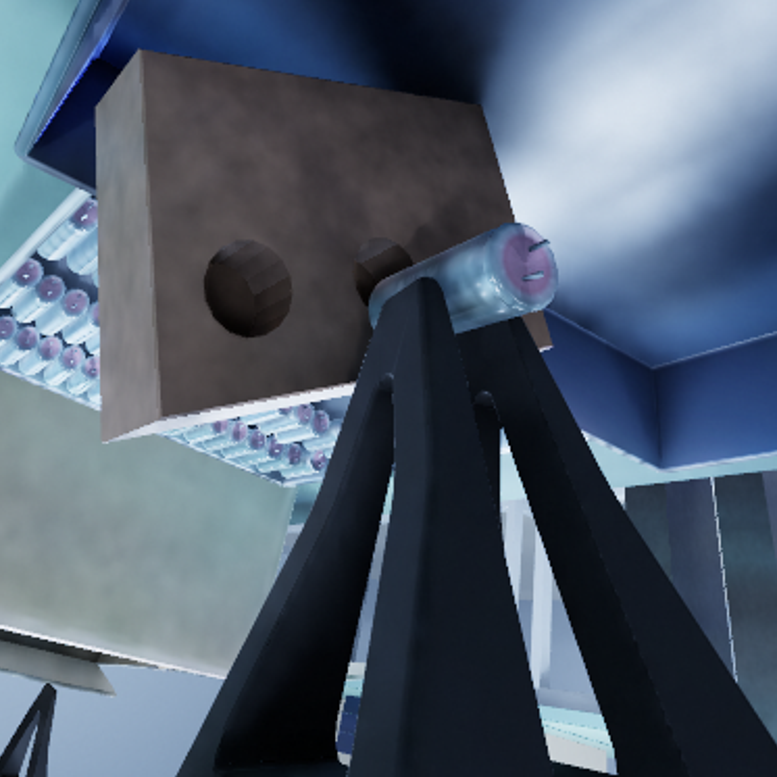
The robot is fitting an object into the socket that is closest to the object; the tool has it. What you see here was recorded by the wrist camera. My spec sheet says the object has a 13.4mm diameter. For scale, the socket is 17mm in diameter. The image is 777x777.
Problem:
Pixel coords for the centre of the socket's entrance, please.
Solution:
(387, 278)

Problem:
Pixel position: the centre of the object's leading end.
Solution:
(396, 312)

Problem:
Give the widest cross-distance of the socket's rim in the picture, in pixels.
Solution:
87 px

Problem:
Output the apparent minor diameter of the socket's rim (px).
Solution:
63 px

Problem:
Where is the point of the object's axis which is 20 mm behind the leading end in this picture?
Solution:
(452, 291)

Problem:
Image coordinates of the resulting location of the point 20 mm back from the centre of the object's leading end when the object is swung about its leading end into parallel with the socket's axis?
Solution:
(465, 283)

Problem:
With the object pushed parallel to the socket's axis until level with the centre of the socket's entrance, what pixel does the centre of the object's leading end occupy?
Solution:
(385, 317)

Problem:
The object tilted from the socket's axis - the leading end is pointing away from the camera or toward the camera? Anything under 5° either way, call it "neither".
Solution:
Away

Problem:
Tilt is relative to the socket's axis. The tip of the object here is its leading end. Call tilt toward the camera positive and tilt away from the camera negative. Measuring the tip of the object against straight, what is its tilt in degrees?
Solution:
-10°

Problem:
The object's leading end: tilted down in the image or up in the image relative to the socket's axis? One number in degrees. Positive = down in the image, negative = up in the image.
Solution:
-1

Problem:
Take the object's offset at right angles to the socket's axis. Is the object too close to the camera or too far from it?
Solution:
Too close
